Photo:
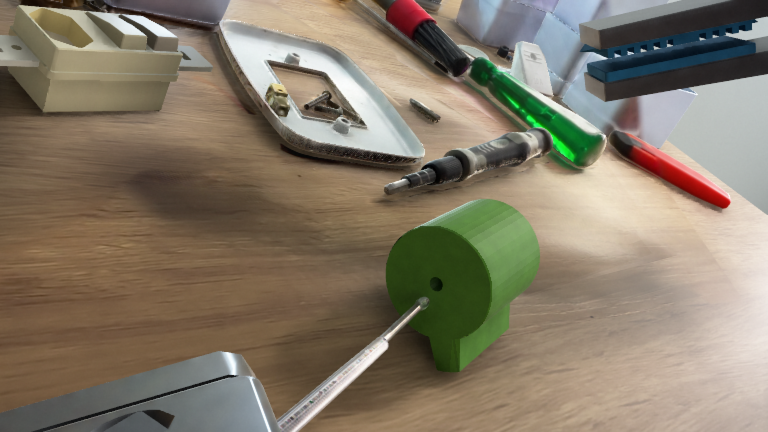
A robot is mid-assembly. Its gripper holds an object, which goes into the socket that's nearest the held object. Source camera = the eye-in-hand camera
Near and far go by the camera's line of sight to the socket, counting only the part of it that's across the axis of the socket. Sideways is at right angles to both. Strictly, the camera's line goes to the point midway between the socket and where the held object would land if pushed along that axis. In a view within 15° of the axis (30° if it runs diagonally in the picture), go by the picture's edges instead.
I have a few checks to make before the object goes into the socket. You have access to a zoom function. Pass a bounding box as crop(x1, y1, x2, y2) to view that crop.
crop(380, 250, 480, 350)
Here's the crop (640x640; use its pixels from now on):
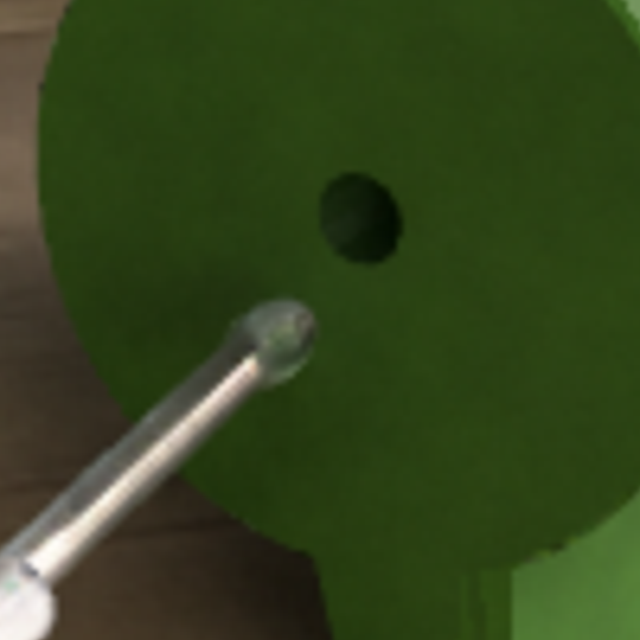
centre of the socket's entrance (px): (359, 219)
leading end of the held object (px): (291, 324)
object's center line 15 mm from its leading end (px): (169, 433)
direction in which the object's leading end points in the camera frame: [0.46, -0.28, 0.84]
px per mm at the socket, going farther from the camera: 15.9
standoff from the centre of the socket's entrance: 0 mm
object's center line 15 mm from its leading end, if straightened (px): (153, 414)
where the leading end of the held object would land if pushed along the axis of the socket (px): (292, 324)
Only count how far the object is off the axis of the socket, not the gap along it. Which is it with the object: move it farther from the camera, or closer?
Move it closer to the camera, 7 mm.
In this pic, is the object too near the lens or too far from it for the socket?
Too far
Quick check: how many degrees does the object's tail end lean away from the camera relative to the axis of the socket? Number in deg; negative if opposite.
0
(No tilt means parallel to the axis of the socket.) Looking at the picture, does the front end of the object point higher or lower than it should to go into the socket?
higher
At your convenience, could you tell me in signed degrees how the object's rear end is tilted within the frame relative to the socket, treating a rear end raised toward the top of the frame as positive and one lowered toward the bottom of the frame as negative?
-5°
